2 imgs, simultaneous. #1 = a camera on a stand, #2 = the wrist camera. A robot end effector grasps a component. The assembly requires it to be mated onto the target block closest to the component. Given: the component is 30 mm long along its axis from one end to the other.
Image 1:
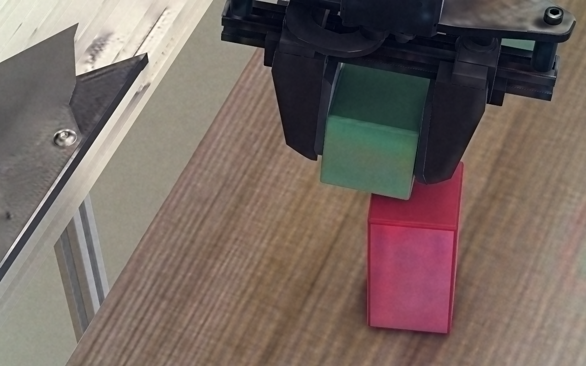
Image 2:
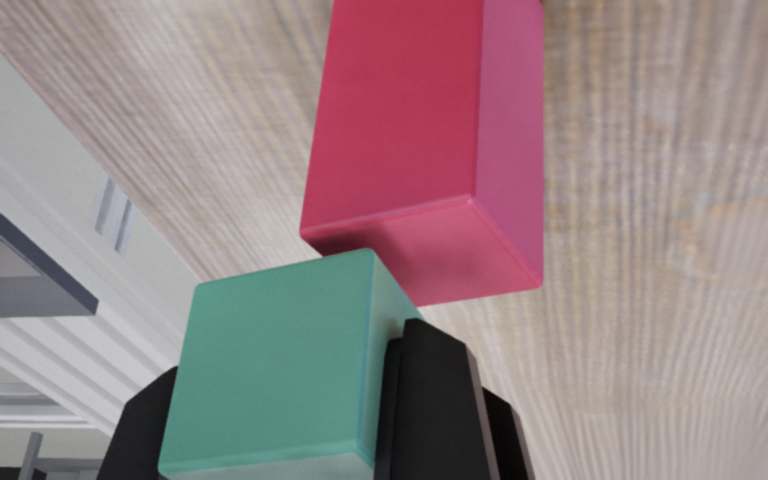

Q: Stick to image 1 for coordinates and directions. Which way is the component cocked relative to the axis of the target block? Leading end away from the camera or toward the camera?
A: Toward

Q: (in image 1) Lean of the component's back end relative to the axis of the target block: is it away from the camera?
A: Yes

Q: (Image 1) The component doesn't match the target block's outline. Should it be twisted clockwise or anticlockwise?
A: anticlockwise

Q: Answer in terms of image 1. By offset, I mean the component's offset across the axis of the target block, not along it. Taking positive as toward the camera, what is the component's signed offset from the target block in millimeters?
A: -5.0 mm

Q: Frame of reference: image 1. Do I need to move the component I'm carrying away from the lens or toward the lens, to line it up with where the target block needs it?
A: I need to move it toward the lens.

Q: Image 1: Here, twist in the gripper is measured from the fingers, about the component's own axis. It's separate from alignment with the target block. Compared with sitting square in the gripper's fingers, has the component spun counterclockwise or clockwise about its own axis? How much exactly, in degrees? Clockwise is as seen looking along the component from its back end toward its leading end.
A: Clockwise, 0.7°

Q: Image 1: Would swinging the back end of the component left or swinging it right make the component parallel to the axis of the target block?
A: Left
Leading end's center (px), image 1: (372, 161)
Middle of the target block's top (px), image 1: (416, 189)
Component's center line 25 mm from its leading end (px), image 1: (379, 105)
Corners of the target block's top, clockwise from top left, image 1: (376, 151), (464, 159), (458, 228), (366, 220)
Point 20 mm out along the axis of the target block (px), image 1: (417, 149)
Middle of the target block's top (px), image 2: (424, 264)
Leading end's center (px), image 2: (324, 313)
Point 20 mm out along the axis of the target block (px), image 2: (415, 387)
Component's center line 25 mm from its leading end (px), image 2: (308, 467)
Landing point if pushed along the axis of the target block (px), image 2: (330, 268)
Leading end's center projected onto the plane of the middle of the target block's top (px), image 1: (372, 176)

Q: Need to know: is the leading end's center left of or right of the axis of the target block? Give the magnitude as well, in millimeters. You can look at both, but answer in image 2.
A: Left, 14.6 mm
